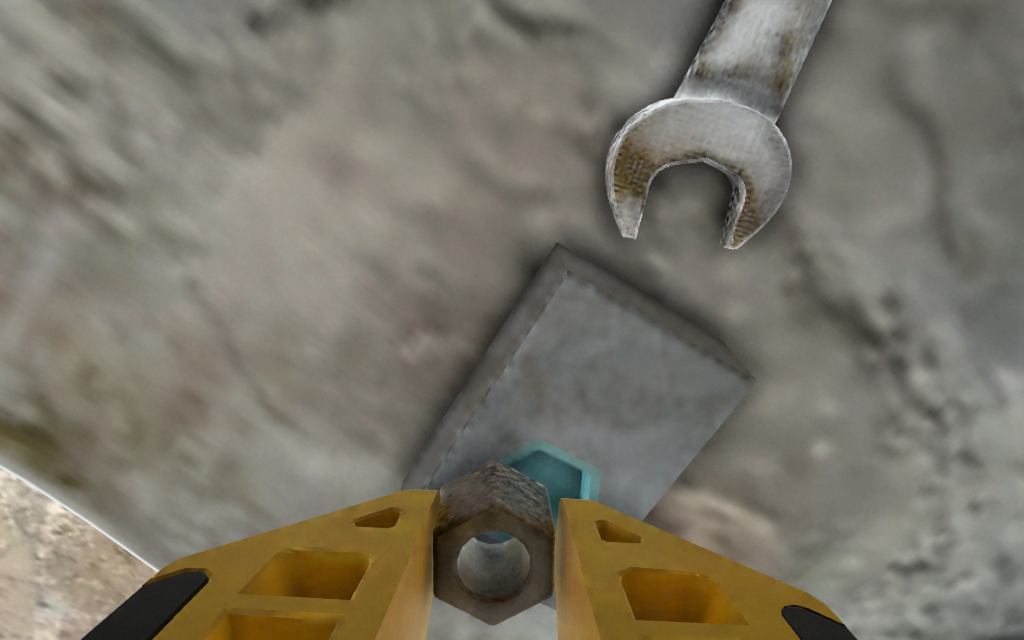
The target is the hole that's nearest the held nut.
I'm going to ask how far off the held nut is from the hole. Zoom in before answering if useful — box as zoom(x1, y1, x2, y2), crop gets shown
zoom(300, 320, 620, 640)
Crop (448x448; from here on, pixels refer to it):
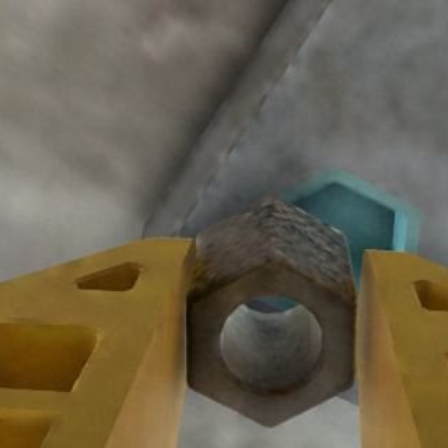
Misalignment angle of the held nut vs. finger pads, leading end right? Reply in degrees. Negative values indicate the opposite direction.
-2
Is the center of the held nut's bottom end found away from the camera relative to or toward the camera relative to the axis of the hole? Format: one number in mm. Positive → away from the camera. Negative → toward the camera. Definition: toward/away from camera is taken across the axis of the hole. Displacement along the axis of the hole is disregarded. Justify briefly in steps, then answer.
Leading end at [271, 274], hole at [330, 252]
Gap along the axis ≈ 7.0 mm
Pushed straight in, it lands at [270, 237]
Its miss has a component of 18.3 px toward the camera
Scale that way ≈ 6.69 px/mm
Offset = 18.3 / 6.69 = 2.7 mm
Final answer: -2.7
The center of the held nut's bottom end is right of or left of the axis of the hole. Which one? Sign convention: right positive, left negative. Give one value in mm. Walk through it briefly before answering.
Leading end at [271, 274], hole at [330, 252]
Gap along the axis ≈ 7.0 mm
Pushed straight in, it lands at [270, 237]
Its miss has a component of 59.1 px left
Scale that way ≈ 8.09 px/mm
Offset = 59.1 / 8.09 = 7.3 mm
Final answer: -7.3
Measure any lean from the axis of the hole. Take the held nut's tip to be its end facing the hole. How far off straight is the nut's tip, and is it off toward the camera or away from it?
10°, away from the camera
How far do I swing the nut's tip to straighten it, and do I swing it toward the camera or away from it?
10°, toward the camera
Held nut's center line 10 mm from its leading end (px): [271, 322]
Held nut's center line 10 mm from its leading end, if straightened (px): [271, 337]
